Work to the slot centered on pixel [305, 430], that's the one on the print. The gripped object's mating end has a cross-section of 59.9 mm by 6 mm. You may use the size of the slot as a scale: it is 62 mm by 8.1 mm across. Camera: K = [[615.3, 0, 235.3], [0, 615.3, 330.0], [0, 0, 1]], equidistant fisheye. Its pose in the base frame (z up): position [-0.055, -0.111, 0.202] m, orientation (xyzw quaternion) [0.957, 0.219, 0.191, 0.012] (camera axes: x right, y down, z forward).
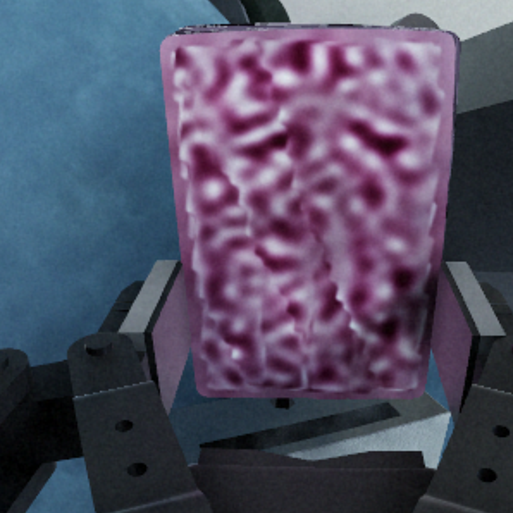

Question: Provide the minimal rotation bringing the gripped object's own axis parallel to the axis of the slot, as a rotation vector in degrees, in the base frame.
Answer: [-4, 0, -6]
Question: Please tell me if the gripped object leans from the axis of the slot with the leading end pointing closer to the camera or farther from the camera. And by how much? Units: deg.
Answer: 6 deg farther
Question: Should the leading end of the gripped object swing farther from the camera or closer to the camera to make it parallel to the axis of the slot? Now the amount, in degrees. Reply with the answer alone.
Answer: 6 deg closer
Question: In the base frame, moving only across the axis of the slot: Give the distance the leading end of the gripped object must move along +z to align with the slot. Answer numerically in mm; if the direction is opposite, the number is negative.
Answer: -4.5
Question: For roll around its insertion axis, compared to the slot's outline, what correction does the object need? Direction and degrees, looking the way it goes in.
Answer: Counterclockwise 28°
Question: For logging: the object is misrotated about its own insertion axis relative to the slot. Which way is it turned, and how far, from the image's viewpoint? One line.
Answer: clockwise 28 degrees
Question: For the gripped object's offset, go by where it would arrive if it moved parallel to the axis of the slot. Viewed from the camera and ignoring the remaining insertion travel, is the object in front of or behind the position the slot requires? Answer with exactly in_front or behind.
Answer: in_front
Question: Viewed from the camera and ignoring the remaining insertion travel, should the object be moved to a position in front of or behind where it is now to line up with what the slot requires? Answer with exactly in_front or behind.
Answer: behind
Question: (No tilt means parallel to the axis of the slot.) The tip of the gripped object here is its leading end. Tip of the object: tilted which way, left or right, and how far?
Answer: 3° to the right
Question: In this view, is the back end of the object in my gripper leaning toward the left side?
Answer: Yes
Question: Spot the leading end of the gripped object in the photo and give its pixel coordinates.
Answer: (310, 392)
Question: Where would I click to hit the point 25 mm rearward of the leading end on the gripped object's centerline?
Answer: (312, 309)
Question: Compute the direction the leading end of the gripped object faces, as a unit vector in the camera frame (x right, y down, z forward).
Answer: [0.05, 0.85, 0.53]
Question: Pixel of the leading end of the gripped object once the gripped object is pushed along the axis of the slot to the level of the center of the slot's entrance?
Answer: (304, 441)
